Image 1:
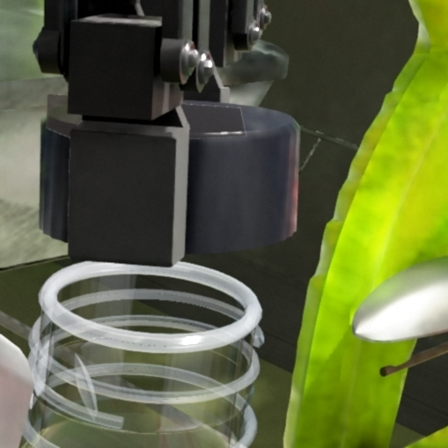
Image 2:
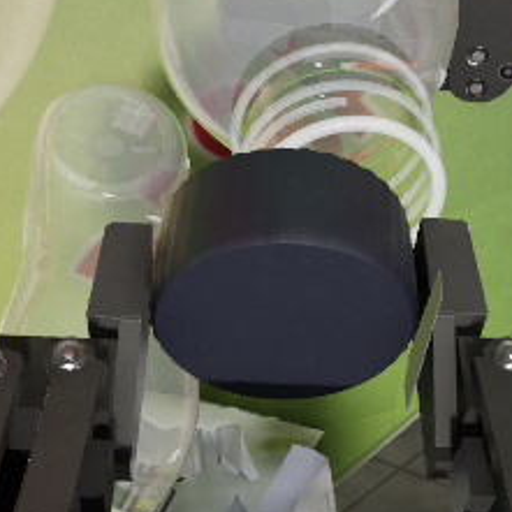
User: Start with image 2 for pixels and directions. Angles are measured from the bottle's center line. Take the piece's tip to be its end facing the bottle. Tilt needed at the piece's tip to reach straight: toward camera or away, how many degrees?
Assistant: Away, 4.9°
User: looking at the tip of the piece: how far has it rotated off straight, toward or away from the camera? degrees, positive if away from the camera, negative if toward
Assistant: -4.9°
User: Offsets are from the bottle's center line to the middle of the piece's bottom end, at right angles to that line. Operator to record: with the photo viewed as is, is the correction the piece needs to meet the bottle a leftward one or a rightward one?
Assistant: Rightward
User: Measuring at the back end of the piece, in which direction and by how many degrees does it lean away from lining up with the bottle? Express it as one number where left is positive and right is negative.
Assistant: +6.0°
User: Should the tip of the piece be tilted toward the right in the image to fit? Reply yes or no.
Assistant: no
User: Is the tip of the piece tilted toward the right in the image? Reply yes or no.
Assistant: yes
